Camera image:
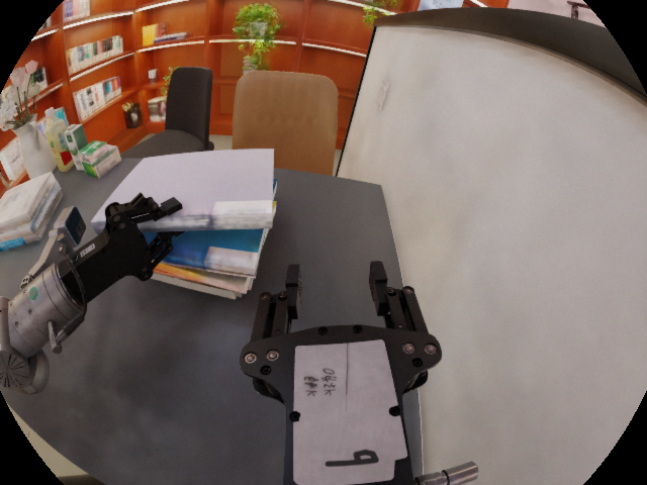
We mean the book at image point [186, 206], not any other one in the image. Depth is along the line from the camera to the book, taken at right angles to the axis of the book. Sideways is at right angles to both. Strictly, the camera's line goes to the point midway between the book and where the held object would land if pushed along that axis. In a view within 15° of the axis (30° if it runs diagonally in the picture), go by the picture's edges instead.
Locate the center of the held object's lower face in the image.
[190, 190]
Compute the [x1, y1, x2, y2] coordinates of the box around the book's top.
[96, 168, 277, 269]
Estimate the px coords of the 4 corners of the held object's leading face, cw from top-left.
[146, 169], [273, 160], [272, 229], [97, 235]
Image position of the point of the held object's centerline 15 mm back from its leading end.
[188, 180]
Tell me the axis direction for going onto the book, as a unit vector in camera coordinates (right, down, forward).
[-0.17, 0.64, 0.75]
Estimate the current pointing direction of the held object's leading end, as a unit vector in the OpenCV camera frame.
[-0.11, 0.73, 0.68]
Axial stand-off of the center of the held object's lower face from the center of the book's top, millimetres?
17.5 mm
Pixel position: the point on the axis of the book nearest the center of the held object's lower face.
[183, 196]
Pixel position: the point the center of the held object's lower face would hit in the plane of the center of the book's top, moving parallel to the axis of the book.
[193, 200]
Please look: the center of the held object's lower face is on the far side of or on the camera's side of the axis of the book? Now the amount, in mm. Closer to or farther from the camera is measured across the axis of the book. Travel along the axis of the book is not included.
8.5 mm to the far side
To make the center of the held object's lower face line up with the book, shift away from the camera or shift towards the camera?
Towards
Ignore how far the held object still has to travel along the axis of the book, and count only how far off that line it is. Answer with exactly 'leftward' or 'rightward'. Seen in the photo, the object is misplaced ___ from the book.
rightward
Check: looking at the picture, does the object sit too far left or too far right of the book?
Too far right
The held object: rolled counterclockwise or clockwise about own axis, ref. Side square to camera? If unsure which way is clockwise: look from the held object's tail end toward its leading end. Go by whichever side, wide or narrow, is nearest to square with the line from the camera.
Clockwise
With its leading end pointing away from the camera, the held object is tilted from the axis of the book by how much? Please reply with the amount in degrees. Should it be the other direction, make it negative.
-7.2
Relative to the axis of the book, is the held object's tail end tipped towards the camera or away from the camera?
Away
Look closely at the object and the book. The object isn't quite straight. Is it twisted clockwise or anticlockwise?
anticlockwise
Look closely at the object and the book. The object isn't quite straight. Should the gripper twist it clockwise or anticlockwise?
clockwise
